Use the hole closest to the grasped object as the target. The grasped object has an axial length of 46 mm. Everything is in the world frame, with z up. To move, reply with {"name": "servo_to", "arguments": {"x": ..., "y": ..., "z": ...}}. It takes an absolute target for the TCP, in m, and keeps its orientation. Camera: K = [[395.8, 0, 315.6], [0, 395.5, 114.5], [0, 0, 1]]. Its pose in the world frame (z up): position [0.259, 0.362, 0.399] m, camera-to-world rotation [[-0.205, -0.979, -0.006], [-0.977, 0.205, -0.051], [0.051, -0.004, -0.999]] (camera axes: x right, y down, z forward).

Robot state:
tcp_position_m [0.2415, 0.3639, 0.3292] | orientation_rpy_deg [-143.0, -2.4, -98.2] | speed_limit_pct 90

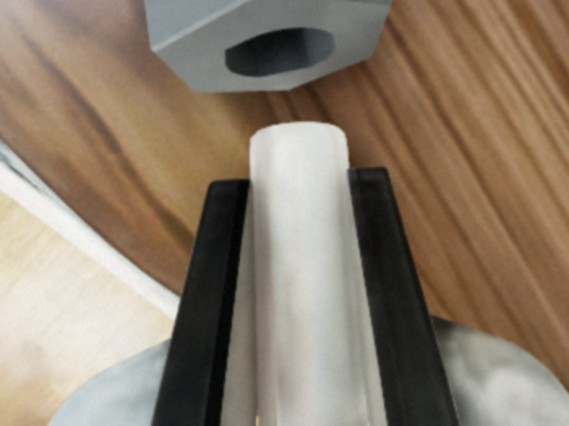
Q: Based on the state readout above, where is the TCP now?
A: [0.2415, 0.3639, 0.3292]

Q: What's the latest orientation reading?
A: [-143.0, -2.4, -98.2]

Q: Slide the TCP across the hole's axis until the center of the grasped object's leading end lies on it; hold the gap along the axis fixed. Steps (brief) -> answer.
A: Now at [0.2415, 0.3639, 0.3292]
Move by [0.0024, -0.0001, 0.0100]
x: 0.2415 + 0.0024 = 0.2439
y: 0.3639 - 0.0001 = 0.3638
z: 0.3292 + 0.0100 = 0.3392
So: {"name": "servo_to", "arguments": {"x": 0.2439, "y": 0.3638, "z": 0.3392}}

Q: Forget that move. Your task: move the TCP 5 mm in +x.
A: {"name": "servo_to", "arguments": {"x": 0.2465, "y": 0.3639, "z": 0.3292}}
